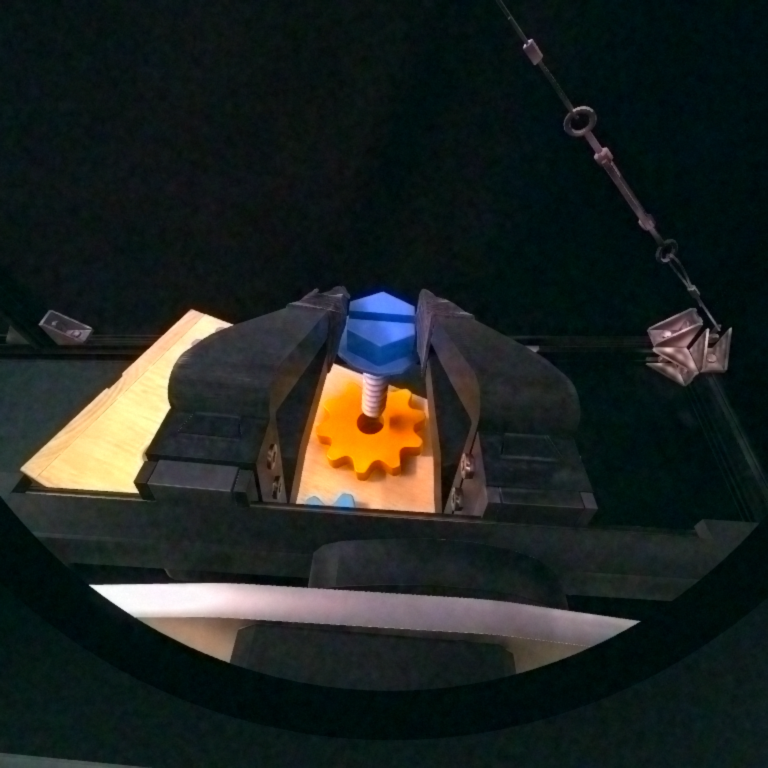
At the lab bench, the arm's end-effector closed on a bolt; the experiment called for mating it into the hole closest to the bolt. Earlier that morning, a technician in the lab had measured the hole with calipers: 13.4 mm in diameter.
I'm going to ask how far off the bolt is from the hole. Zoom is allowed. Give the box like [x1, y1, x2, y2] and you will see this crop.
[310, 320, 450, 460]
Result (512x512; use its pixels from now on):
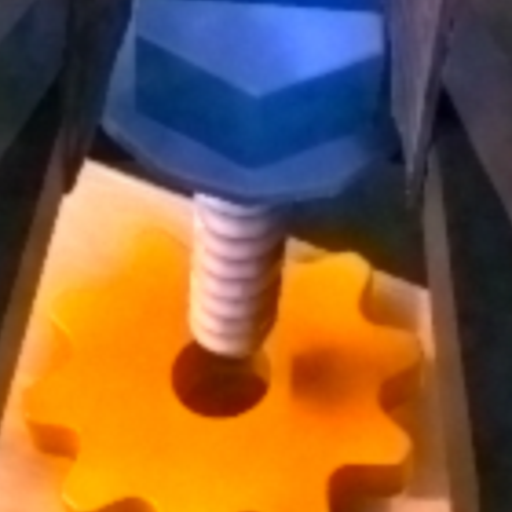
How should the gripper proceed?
Tilt the bolt's back end 6.9 degrees left, pivoting on its leading end. Shift the bolt 2.4 mm left. Then slide it straight in.
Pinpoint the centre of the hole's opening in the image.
[221, 373]
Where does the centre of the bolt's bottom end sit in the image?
[232, 320]
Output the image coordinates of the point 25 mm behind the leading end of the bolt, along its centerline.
[244, 201]
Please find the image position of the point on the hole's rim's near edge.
[227, 417]
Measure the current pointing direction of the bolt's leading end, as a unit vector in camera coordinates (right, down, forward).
[-0.07, 0.59, 0.80]
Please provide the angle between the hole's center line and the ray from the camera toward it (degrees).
31.7
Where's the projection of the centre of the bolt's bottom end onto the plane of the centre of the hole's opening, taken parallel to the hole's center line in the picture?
[239, 371]
